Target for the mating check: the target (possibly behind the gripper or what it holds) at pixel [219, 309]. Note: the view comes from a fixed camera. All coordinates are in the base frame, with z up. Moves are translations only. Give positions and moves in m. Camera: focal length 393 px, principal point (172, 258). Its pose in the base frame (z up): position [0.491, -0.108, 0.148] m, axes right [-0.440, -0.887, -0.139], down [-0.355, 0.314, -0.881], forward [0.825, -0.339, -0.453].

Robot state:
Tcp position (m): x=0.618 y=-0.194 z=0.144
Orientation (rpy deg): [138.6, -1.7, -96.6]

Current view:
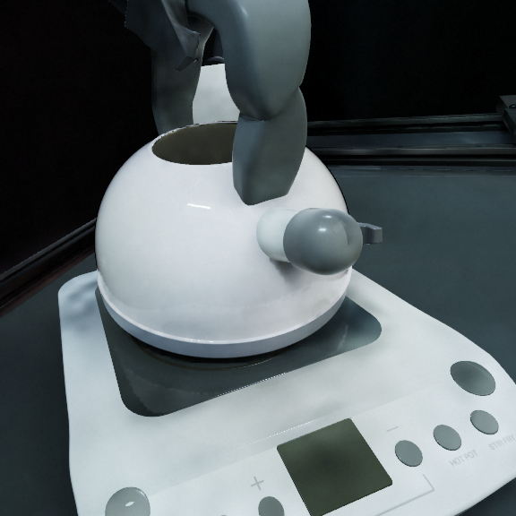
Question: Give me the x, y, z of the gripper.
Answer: x=0.618 y=-0.194 z=0.144
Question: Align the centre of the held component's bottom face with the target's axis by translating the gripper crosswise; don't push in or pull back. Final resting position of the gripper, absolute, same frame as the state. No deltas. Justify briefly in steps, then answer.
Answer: Now at x=0.618 y=-0.194 z=0.144
Move by x=-0.018 y=0.012 z=0.000
x: 0.618 - 0.018 = 0.600
y: -0.194 + 0.012 = -0.182
z: 0.144 + 0.000 = 0.144
=> x=0.600 y=-0.182 z=0.144
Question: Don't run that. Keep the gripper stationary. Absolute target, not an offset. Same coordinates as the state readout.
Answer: x=0.618 y=-0.194 z=0.144
